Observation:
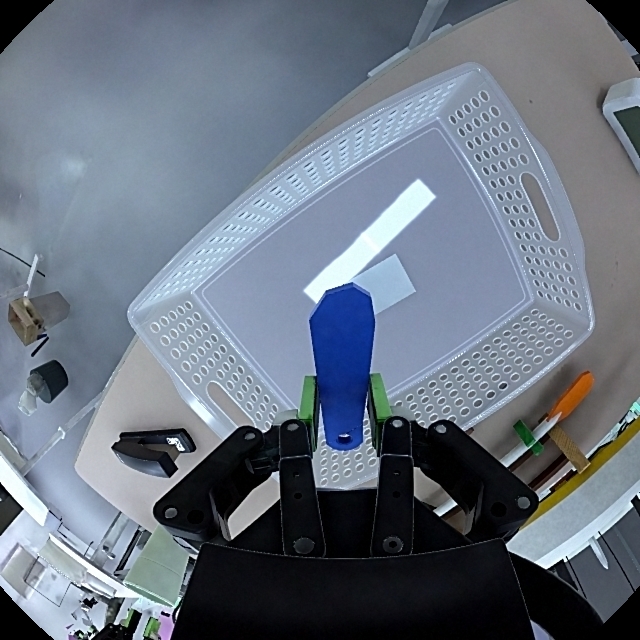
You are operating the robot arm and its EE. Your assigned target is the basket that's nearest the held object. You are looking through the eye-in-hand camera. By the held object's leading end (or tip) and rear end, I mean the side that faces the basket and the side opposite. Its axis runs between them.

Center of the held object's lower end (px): [346, 378]
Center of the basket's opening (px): [393, 322]
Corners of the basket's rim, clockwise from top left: [131, 315], [477, 66], [591, 327], [307, 498]
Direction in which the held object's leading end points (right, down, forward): [0.03, -0.43, 0.90]
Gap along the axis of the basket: 12 mm
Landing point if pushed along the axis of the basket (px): [345, 368]
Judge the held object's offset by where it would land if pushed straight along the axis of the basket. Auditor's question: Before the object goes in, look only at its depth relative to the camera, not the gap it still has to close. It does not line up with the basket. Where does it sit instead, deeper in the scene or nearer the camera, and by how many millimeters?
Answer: Deeper in the scene, 21 mm
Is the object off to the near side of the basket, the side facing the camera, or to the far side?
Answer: far
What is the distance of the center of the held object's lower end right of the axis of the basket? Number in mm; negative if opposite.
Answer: -34
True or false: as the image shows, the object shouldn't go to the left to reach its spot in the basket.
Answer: True
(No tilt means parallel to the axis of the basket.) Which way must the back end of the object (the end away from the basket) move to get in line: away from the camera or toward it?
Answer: Toward it
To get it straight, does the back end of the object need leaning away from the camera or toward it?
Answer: Toward the camera
